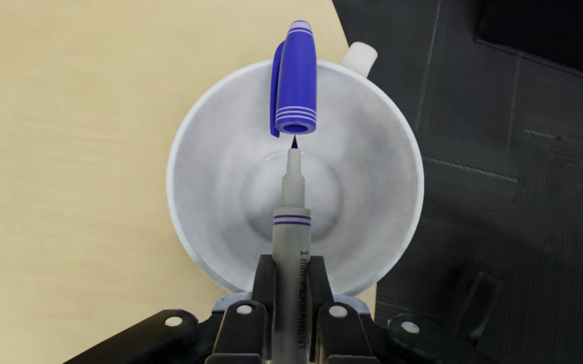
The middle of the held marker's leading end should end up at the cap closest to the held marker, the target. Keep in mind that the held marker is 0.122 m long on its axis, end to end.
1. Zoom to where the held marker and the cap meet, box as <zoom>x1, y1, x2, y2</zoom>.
<zoom>240, 90, 340, 190</zoom>
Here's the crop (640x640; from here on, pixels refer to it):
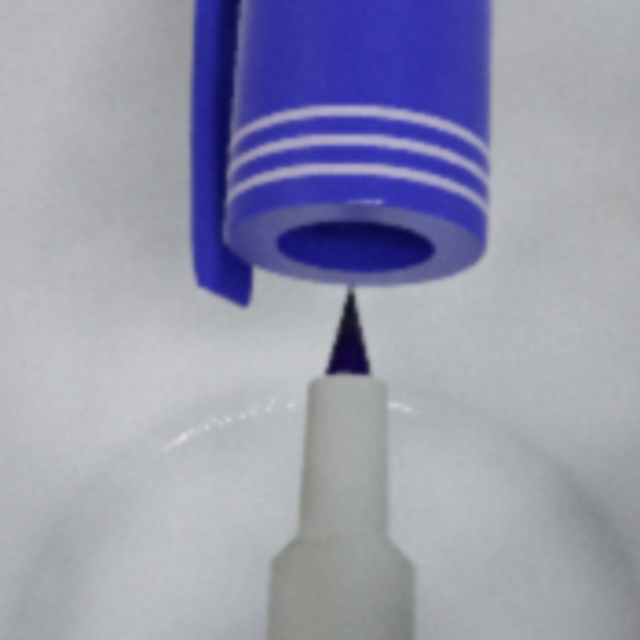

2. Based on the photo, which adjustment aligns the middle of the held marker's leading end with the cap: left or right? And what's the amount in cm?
right, 0.02 cm

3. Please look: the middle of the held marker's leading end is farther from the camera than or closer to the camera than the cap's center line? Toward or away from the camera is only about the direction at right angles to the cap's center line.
farther

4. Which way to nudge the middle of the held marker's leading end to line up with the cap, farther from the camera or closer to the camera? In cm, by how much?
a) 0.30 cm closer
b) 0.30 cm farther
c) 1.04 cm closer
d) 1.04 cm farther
a

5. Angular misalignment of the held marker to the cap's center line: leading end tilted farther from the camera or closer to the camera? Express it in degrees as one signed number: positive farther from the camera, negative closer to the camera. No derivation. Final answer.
5

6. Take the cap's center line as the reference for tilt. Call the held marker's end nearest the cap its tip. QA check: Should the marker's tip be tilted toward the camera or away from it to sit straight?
The tip should be tilted 5° toward the camera.

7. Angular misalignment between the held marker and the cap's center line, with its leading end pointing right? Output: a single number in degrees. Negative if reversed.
-1

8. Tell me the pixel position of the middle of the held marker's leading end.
[351, 281]

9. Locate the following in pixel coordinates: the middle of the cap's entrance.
[355, 247]

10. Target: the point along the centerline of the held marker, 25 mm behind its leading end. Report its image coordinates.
[341, 624]

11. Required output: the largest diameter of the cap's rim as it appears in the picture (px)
159 px

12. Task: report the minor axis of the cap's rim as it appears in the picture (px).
50 px

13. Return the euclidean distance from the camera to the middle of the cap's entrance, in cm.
14.9 cm

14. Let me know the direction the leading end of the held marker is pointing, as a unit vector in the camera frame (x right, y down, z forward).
[0.03, -0.97, 0.25]

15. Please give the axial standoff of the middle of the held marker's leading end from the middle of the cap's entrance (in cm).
0.15 cm

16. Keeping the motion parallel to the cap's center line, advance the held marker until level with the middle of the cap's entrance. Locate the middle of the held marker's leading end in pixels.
[352, 260]
